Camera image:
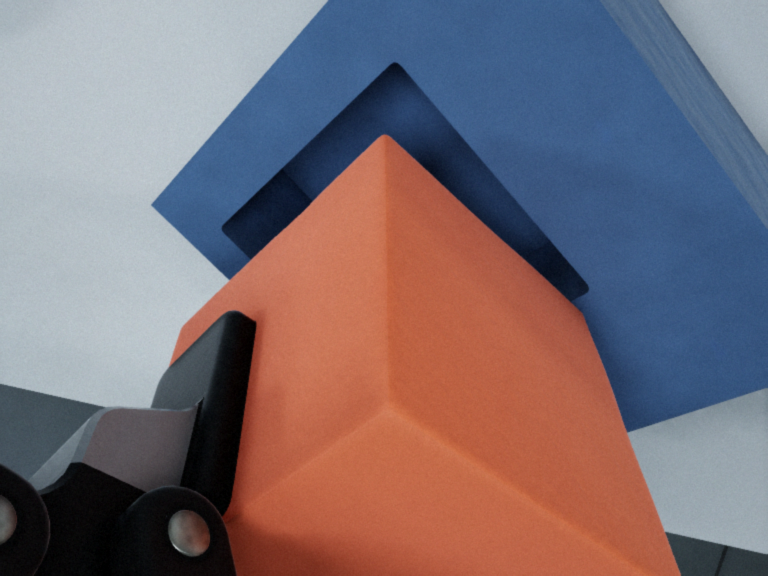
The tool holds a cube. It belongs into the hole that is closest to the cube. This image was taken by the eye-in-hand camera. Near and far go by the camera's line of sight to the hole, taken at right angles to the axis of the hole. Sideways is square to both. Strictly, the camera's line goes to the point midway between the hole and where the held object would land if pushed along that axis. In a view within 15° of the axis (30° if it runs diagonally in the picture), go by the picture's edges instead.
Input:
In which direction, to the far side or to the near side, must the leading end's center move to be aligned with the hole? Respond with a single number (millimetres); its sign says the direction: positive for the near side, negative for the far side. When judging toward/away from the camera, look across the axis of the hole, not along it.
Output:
4.7

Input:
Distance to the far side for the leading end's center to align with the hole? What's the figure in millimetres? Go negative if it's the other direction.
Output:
-4.7

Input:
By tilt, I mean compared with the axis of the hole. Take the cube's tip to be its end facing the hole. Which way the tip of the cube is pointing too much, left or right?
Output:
It points too much to the left.

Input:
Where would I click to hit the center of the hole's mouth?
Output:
(390, 256)

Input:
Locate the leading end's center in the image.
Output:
(382, 319)

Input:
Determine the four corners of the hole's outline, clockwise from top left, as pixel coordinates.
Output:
(219, 228), (395, 59), (592, 290), (386, 392)

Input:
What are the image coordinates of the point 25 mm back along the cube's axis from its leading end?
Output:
(384, 409)

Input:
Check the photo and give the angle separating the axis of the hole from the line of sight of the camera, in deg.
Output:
39°

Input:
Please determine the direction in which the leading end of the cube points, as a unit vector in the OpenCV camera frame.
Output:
[-0.02, -0.62, 0.79]

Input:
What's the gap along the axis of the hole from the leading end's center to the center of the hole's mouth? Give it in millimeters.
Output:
14.0 mm

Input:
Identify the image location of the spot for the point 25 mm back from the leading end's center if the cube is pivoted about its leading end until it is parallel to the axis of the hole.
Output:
(337, 403)

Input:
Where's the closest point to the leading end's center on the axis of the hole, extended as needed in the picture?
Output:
(368, 293)

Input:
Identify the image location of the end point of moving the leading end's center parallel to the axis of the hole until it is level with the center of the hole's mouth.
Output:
(402, 282)
